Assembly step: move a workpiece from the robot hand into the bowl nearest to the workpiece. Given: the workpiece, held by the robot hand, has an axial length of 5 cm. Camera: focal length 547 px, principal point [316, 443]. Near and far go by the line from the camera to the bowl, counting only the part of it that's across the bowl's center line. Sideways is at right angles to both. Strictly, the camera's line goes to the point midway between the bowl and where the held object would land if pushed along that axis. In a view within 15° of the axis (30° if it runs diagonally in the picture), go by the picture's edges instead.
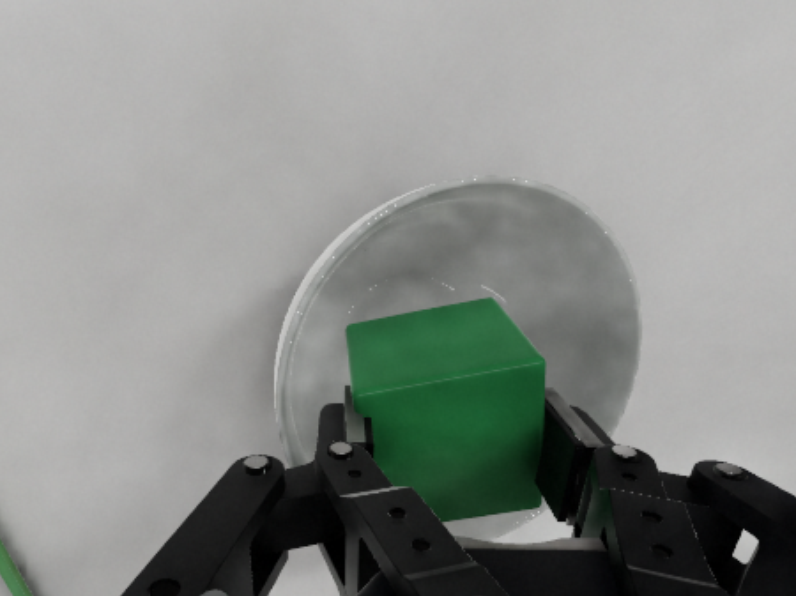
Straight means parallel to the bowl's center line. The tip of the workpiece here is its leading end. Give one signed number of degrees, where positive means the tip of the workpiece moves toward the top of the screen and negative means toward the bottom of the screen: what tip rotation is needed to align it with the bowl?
-14
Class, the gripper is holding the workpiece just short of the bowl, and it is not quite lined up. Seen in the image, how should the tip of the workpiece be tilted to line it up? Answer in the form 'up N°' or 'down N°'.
down 14°
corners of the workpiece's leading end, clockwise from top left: [344, 323], [493, 294], [496, 422], [366, 444]
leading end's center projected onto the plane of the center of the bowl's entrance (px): [411, 365]
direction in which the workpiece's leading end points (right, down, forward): [0.00, -0.54, 0.84]
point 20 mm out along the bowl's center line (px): [494, 412]
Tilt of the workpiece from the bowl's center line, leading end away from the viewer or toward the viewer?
away
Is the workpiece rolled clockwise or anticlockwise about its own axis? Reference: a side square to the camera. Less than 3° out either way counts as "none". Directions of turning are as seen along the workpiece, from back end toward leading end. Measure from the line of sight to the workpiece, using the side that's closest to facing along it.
clockwise
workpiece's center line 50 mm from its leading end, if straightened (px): [499, 432]
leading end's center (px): [424, 375]
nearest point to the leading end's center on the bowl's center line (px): [483, 404]
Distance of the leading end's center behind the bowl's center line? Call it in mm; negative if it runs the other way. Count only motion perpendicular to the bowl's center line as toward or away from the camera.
-27.5
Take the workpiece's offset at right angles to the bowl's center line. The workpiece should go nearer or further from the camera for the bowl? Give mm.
Further, 27.5 mm.
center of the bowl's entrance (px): [468, 393]
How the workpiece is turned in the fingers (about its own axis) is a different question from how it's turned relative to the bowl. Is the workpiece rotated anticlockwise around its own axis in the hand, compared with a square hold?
yes
